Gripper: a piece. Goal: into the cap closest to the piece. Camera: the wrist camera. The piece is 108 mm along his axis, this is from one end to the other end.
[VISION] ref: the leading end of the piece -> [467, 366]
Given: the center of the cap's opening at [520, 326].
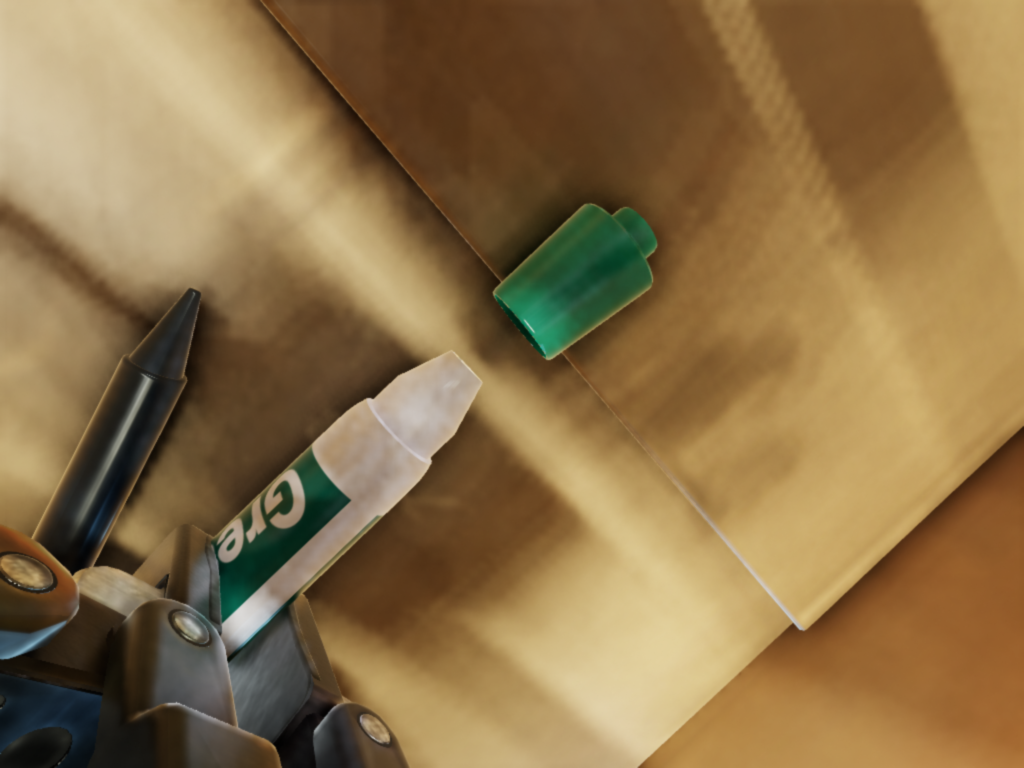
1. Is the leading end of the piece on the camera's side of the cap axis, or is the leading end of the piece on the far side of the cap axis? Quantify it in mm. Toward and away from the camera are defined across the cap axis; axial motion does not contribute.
Unclear from this view: probably between 6.0 mm to the camera's side and 4.0 mm to the far side. I'd look again from closer, or from another side.
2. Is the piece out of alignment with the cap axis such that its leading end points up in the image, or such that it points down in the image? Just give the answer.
Up
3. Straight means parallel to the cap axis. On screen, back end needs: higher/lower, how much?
Higher, 4°
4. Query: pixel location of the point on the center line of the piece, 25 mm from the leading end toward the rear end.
[365, 463]
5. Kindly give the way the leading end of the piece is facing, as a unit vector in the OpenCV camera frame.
[0.72, -0.69, 0.00]
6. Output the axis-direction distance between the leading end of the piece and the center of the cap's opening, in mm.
12.0
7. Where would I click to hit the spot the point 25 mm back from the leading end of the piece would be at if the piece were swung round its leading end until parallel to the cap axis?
[358, 456]
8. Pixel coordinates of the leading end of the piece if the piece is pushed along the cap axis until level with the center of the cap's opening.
[518, 323]
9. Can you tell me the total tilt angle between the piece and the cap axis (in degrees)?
4
